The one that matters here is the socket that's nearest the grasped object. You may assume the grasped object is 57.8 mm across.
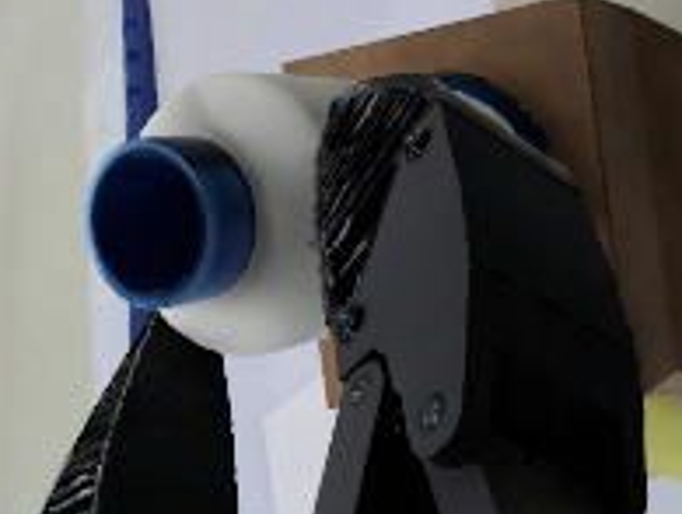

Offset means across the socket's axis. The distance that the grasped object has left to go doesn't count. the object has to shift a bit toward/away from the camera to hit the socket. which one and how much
away, 2.8 mm
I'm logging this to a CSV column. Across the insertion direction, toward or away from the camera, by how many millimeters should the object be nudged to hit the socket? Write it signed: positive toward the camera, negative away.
-2.8
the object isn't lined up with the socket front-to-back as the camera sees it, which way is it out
forward, toward the camera
